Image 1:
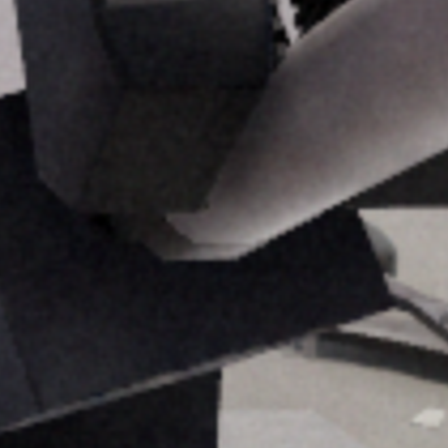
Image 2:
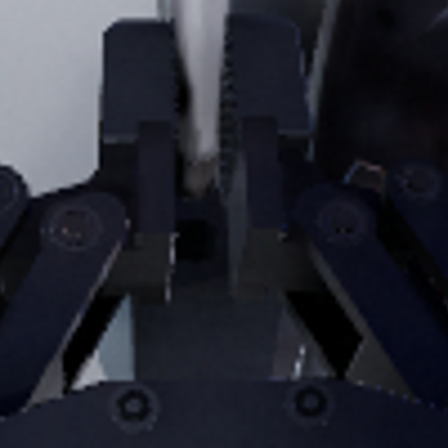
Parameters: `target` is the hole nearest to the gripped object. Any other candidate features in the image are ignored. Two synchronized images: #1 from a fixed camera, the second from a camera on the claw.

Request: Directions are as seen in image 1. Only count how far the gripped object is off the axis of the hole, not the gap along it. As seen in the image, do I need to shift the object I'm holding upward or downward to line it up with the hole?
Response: upward

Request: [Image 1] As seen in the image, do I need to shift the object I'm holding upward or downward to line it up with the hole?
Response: upward
